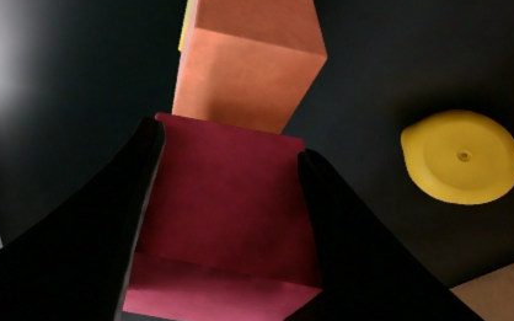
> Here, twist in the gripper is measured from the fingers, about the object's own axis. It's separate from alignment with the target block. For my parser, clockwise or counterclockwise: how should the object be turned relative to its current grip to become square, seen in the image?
clockwise
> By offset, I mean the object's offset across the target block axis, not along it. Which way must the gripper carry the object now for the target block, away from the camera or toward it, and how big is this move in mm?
Toward the camera, 11 mm.
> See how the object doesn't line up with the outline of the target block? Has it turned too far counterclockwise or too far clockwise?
counterclockwise
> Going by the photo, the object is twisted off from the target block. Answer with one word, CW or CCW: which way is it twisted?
CCW
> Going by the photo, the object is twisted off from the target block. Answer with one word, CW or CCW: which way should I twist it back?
CW
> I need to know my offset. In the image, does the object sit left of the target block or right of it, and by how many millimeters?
Left of it, 6 mm
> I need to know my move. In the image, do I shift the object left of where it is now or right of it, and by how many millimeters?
Right of it, 6 mm
